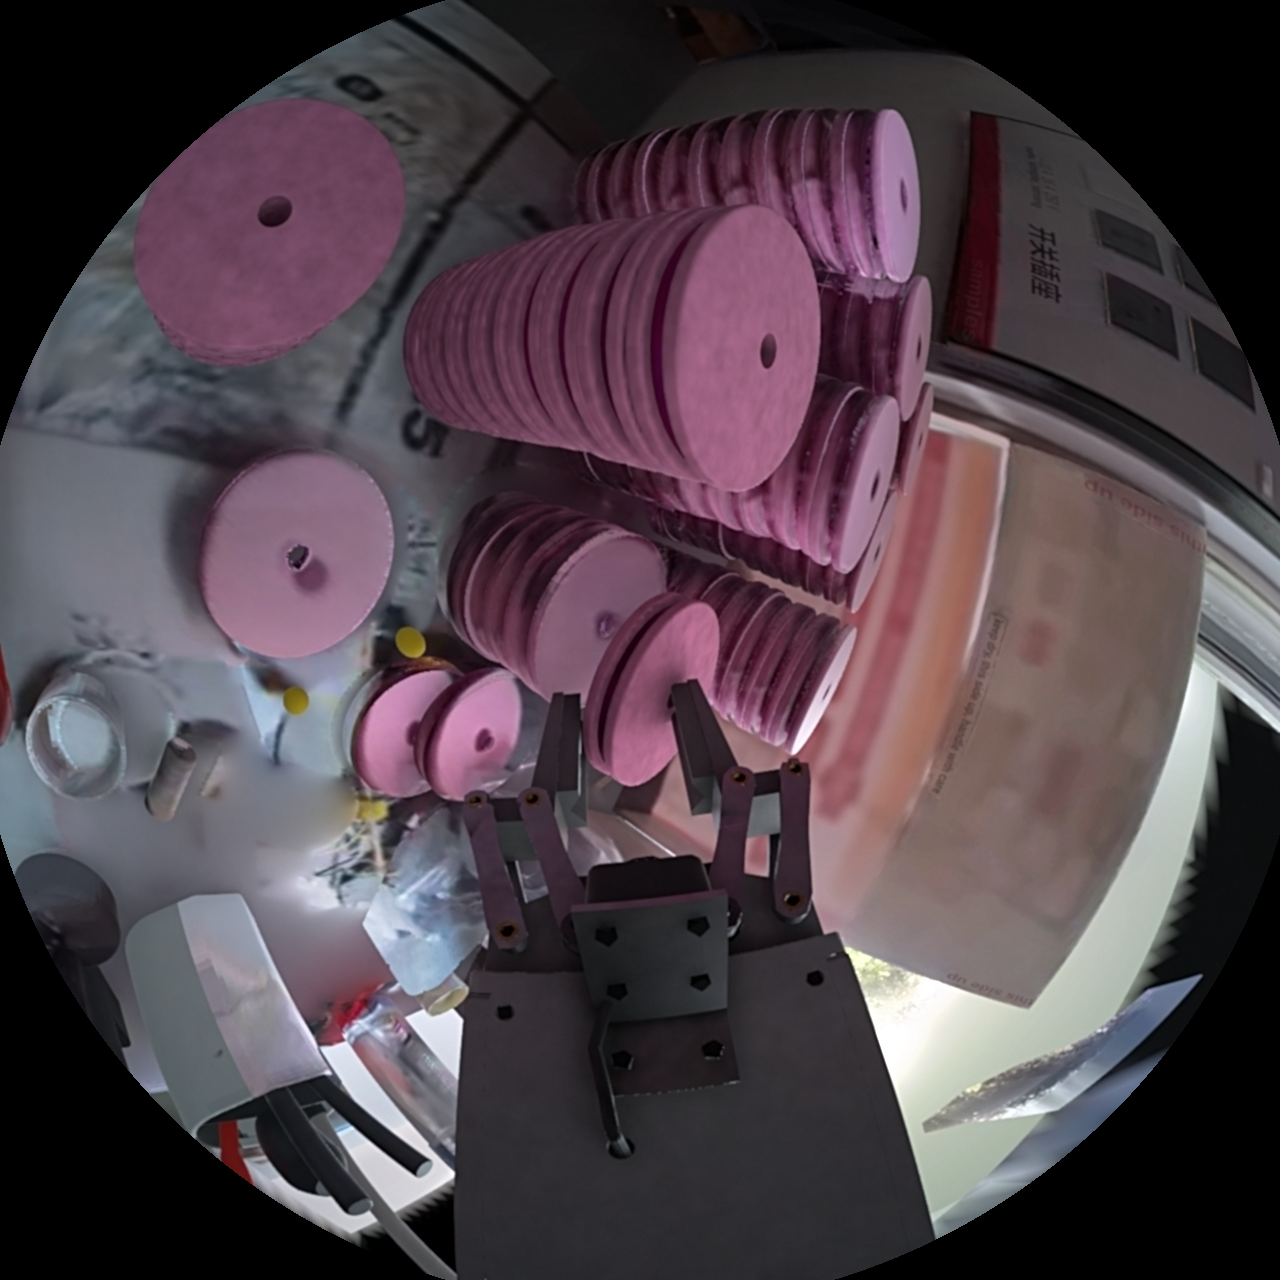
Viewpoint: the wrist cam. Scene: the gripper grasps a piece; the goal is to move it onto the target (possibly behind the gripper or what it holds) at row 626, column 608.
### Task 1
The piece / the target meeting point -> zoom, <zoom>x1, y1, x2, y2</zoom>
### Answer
<zoom>450, 470, 840, 860</zoom>
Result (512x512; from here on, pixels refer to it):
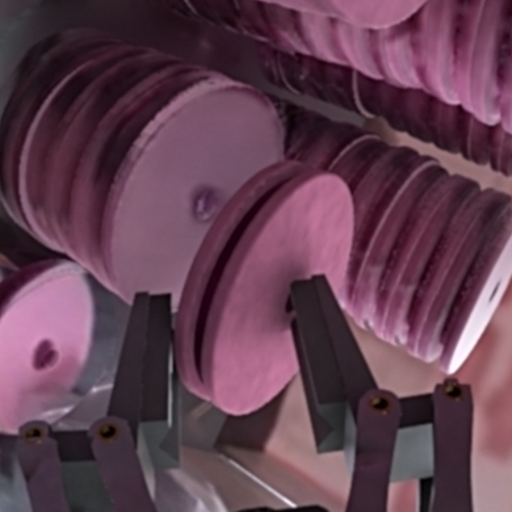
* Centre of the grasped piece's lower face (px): (255, 281)
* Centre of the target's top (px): (208, 205)
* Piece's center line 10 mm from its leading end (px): (279, 292)
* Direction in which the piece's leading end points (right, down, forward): [-0.82, -0.33, 0.47]
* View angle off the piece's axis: 64.3 deg
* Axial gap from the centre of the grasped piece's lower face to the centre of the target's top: 24.8 mm
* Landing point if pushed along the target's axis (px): (203, 250)
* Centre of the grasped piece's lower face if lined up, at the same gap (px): (262, 235)
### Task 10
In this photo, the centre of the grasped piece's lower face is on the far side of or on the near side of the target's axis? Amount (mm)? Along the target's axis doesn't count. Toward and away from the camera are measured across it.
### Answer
12.1 mm to the far side
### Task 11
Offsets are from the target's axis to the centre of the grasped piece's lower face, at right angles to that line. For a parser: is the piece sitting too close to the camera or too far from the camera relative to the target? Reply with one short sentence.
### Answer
It is too far from the camera.
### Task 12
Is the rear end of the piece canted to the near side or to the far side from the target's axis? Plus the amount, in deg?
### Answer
0.9 deg to the far side
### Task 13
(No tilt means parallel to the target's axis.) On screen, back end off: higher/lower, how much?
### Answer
Higher, 5.8°
